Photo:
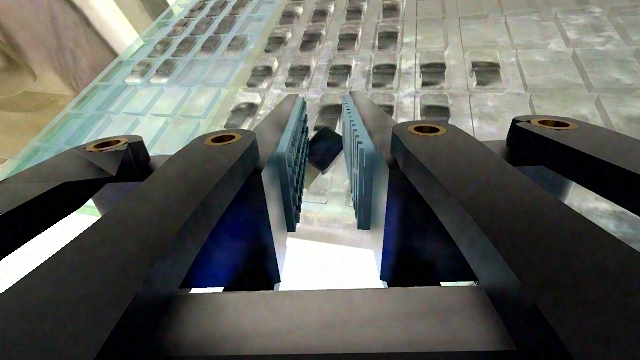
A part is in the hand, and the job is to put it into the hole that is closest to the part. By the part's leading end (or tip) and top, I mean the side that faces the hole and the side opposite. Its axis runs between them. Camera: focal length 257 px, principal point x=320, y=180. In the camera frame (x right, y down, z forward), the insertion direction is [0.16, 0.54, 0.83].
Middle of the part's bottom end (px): x=317, y=161
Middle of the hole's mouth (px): x=314, y=169
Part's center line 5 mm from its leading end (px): x=316, y=157
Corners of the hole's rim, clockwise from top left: x=303, y=141, x=340, y=143, x=327, y=203, x=285, y=198
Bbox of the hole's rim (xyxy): [285, 141, 340, 203]
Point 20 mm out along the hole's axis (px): x=305, y=142
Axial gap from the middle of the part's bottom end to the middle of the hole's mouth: 6.0 mm
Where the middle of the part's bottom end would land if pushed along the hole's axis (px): x=319, y=169
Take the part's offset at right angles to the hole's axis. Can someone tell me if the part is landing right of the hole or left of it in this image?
It's landing right of it.
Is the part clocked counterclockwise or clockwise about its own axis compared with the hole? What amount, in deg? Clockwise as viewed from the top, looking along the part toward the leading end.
28° clockwise
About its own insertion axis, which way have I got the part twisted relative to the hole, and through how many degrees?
Clockwise, through 28 degrees.
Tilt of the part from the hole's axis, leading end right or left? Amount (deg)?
2° left
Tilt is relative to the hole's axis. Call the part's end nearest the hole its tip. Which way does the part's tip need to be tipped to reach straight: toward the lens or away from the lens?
Toward the lens, by 15°.
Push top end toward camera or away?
away
